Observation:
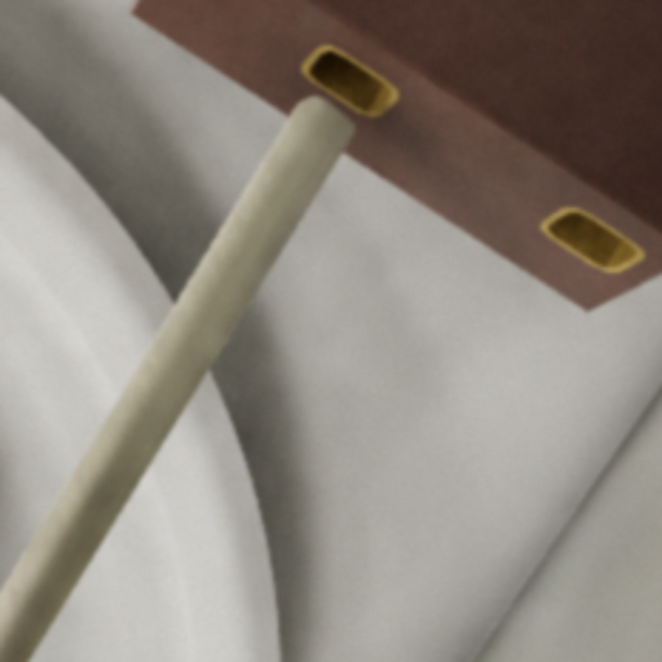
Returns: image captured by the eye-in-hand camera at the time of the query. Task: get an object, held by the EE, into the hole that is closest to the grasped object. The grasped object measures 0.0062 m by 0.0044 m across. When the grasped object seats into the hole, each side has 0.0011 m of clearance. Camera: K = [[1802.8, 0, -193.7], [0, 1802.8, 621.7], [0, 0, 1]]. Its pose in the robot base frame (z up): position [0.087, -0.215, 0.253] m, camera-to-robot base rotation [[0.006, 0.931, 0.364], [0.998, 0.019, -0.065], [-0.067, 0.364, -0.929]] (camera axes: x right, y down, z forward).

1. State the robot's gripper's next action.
Turn the object 10° counterclockwise, as seen from its rear end. Then guide it straight in.
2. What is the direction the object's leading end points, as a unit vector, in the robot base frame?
[-0.72, 0.50, -0.48]
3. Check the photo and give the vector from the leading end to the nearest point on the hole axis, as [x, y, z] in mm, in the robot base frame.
[0.2, 0.1, -0.2]
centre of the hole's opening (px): (349, 82)
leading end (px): (328, 114)
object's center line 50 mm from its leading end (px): (83, 514)
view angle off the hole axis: 59°
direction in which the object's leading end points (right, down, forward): [0.53, -0.83, 0.15]
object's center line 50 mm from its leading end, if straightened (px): (85, 516)
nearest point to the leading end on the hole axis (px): (328, 116)
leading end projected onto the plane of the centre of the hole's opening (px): (349, 80)
